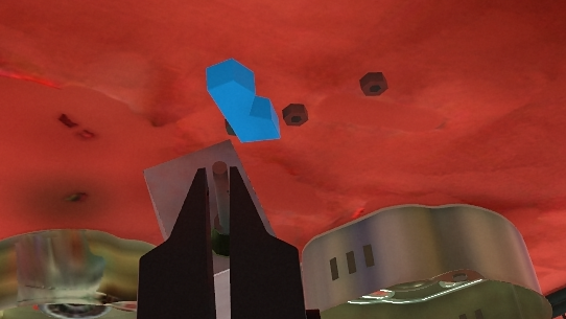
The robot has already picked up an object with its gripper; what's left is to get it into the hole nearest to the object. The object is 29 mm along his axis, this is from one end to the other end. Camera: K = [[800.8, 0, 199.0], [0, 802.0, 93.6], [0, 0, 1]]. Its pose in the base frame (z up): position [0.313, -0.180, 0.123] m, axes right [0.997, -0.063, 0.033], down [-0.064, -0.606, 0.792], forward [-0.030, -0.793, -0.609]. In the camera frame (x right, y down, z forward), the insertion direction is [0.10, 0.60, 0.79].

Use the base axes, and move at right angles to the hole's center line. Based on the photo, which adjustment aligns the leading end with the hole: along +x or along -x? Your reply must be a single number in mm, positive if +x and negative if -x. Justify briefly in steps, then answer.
Move right ≈ -0.6 mm, along [1.00, 0.04, -0.09]
Move to the far side ≈ -2.3 mm, along [-0.09, 0.00, -1.00]
x: -0.6 × 1.0 + -2.3 × -0.09 = -0.4 mm
Answer: -0.4
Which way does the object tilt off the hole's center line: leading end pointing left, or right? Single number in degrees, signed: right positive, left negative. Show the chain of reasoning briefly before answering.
Leading end at (226, 226)
20 mm back along its center line: (221, 187)
If it were straight, that would be at (220, 185)
The difference has a component of 1.3 px right
At about 4.36 px/mm, that's 1.3 / 4.36 = 0.3 mm
Its rear end leans asin(0.3 / 20) = 1° that way, so its leading end points left
Answer: -1
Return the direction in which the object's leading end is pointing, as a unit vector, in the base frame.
[0.02, -1.00, -0.02]
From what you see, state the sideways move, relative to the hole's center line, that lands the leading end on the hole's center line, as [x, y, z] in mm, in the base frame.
[-0.4, 0.0, 2.4]
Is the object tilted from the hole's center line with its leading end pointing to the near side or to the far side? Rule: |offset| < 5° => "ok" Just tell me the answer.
ok
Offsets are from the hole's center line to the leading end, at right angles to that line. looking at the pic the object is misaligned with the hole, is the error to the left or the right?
to the right
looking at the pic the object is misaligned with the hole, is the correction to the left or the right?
to the left
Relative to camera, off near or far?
Far
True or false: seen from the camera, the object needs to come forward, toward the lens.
True
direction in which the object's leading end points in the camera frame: [0.08, 0.59, 0.81]
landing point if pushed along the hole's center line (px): (227, 230)
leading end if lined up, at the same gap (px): (225, 235)
